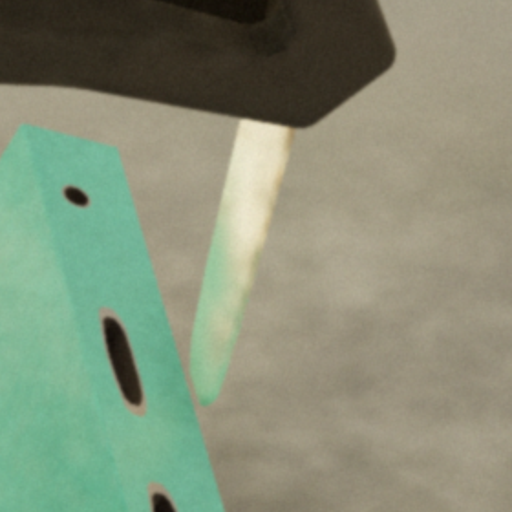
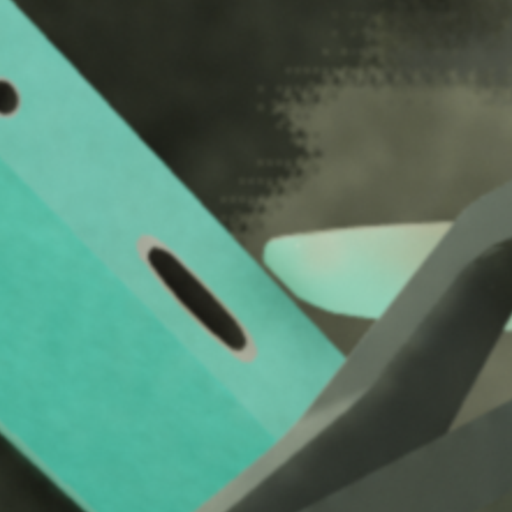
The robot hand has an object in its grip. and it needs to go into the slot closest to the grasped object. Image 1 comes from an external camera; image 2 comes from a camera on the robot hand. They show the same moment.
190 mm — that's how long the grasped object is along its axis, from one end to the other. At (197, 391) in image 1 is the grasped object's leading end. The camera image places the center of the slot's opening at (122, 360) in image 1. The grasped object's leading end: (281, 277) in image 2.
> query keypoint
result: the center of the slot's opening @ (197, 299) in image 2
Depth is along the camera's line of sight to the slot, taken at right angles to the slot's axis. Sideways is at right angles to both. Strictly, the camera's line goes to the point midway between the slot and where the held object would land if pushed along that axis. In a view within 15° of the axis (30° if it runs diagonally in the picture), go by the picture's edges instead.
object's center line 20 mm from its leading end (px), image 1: (230, 271)
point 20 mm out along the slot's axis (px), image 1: (195, 250)
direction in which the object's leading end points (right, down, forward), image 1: [-0.18, 0.73, 0.66]
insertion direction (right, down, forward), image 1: [-0.44, 0.67, 0.60]
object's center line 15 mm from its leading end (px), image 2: (354, 276)
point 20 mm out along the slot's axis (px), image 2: (325, 265)
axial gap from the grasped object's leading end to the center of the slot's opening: 2.9 mm
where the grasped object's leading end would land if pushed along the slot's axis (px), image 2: (264, 282)
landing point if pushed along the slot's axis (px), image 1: (186, 406)
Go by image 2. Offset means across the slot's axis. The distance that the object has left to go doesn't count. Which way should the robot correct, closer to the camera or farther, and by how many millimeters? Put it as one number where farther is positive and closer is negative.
-10.1 mm
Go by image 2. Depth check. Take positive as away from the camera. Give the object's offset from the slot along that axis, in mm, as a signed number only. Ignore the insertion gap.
+10.1
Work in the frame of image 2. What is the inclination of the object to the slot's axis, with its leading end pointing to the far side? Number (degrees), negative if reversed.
14
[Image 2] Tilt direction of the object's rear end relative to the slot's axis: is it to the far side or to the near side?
near side
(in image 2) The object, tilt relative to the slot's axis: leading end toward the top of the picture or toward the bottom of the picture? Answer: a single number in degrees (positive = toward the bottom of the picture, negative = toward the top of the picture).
-7
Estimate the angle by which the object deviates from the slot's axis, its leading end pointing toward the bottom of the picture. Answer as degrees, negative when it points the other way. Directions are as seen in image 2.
-7
